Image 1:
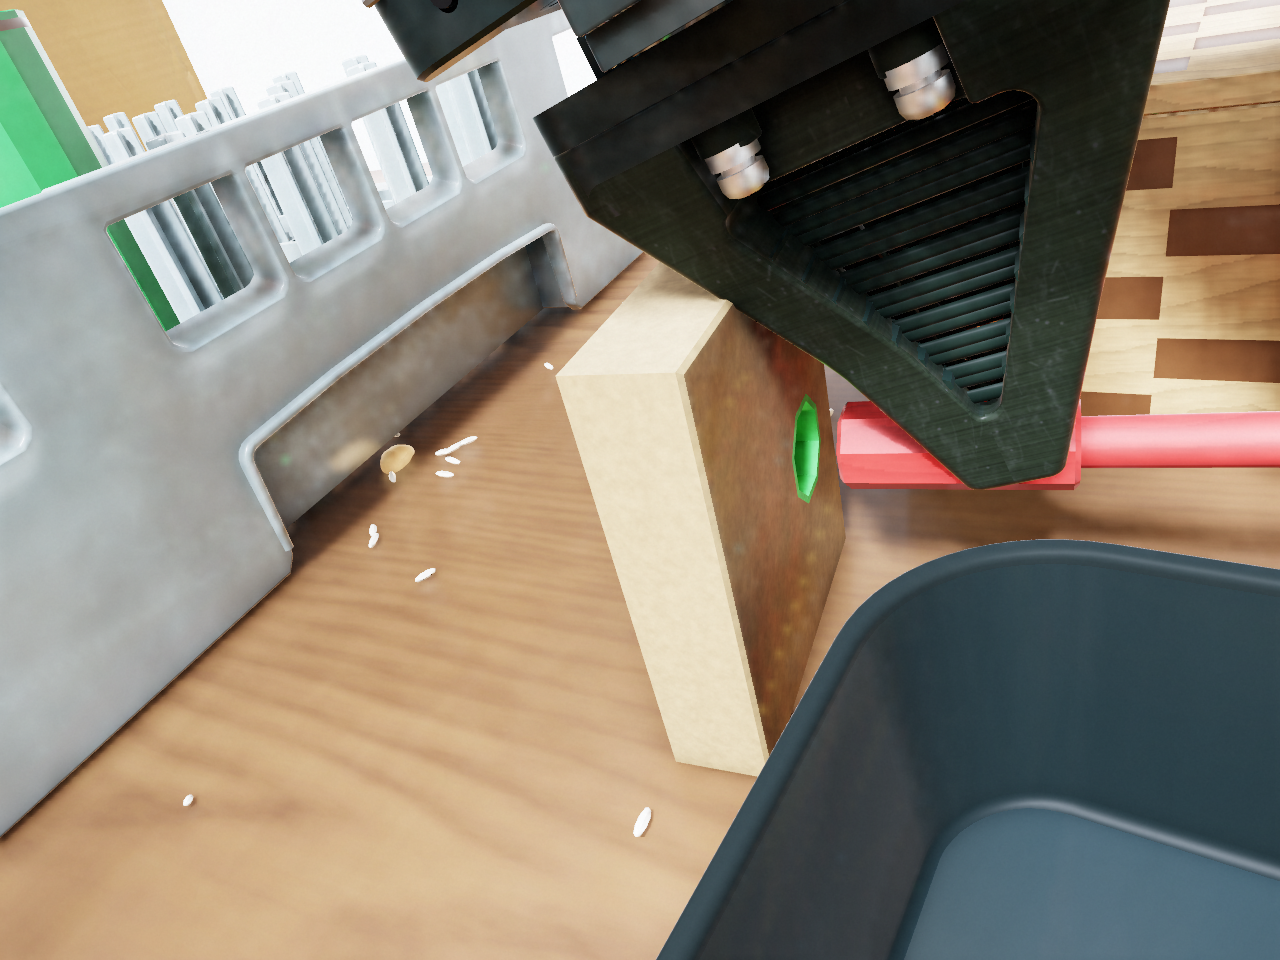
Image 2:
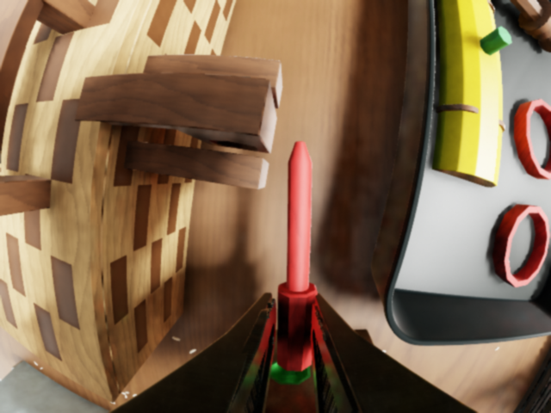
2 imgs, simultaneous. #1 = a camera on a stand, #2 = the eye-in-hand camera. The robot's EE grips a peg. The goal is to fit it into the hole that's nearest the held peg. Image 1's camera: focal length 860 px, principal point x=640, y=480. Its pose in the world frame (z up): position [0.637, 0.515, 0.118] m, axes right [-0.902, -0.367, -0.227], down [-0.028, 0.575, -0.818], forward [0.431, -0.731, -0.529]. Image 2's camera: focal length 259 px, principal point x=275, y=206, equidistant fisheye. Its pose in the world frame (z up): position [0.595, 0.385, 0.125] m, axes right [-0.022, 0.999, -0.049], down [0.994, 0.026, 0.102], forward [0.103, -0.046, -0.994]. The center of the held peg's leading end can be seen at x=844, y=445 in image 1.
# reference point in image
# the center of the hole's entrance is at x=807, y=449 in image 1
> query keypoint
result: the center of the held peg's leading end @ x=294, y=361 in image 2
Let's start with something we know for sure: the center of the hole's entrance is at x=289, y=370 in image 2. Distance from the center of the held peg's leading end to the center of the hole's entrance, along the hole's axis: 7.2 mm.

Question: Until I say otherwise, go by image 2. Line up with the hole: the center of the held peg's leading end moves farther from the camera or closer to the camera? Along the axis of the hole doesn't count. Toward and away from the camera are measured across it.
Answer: farther
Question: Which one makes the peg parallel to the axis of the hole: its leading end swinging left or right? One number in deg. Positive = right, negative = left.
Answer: -1
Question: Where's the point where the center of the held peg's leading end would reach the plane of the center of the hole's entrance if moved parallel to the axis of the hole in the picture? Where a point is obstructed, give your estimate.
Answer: x=293, y=373
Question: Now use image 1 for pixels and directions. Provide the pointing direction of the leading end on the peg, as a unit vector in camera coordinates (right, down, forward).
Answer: [-0.90, 0.00, 0.43]
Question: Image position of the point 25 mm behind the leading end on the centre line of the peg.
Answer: x=1002, y=443
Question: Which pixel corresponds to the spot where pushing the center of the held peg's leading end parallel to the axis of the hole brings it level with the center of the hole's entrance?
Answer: x=803, y=445
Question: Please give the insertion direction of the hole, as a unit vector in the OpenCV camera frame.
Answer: [-0.90, -0.03, 0.43]
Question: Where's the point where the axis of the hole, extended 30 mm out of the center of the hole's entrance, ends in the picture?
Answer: x=988, y=451
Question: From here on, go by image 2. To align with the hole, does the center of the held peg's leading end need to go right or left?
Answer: left
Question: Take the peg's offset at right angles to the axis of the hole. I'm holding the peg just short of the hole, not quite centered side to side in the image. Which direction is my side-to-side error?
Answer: Rightward.
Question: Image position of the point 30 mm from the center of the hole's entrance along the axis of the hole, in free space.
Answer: x=292, y=314
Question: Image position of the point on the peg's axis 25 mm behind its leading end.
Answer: x=296, y=312
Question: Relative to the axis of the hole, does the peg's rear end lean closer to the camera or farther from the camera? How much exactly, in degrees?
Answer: 1° closer
